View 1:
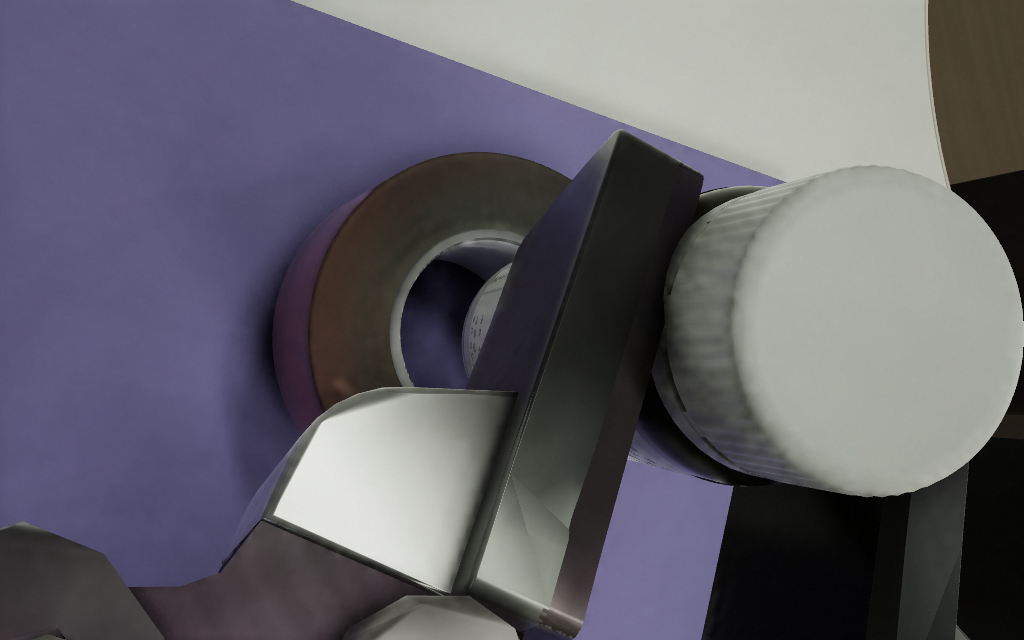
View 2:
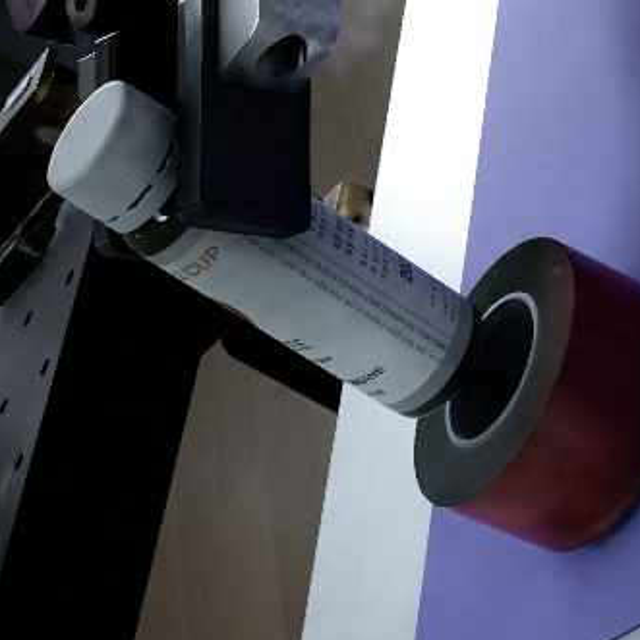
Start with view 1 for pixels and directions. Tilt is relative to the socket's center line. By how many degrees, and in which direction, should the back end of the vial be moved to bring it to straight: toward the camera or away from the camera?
10.1°, away from the camera
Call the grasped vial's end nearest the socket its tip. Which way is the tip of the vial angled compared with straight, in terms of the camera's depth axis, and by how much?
Away from the camera, 10.1°
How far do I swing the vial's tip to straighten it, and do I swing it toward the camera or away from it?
10.1°, toward the camera
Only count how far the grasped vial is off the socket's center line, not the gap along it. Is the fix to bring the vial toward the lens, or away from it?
Toward the lens, 4.4 mm.
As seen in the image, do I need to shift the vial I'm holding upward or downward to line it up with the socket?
upward
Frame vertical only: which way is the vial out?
Toward the bottom
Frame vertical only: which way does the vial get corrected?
Toward the top
